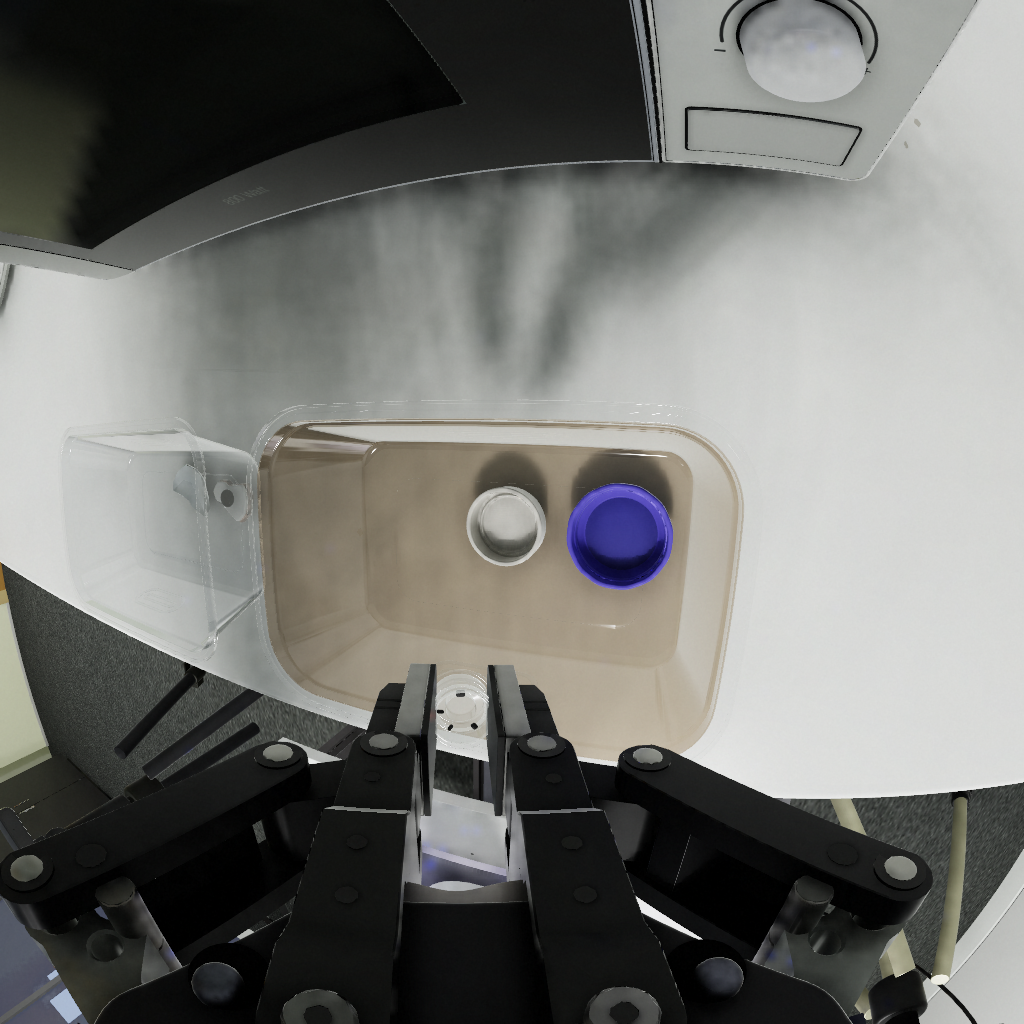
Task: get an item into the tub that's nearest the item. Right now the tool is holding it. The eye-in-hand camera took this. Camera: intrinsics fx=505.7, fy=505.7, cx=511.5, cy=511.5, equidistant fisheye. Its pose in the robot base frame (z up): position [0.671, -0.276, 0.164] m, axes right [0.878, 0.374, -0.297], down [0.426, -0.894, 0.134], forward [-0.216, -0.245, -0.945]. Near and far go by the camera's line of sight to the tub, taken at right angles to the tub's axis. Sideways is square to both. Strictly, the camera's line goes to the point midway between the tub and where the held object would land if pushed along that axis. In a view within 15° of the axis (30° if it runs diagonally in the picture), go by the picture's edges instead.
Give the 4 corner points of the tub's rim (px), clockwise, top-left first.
(256, 422), (750, 429), (701, 772), (274, 682)
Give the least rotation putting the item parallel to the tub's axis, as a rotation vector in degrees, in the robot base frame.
[13, -23, 0]
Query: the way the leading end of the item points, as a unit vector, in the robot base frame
[-0.39, -0.22, -0.89]
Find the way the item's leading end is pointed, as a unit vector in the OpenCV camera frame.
[-0.16, -0.09, 0.98]
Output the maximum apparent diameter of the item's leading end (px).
71
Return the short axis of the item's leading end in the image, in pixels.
62
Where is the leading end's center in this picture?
(459, 699)
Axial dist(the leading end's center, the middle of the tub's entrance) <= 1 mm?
No
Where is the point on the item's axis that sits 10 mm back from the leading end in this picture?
(462, 716)
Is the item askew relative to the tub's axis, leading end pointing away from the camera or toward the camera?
Away
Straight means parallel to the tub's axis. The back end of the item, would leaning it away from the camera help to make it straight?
Yes
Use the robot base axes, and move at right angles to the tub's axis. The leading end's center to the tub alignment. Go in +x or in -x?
-x
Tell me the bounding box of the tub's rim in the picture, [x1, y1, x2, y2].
[256, 422, 750, 772]
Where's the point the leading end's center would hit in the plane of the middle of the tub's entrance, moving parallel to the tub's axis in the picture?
(487, 666)
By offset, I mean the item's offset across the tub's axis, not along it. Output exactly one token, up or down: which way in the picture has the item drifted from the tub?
down
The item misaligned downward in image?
Yes
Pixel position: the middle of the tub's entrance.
(454, 591)
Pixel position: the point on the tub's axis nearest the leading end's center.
(420, 614)
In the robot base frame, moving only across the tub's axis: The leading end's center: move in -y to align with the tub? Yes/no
No
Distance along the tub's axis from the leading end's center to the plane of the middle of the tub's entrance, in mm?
22.4 mm
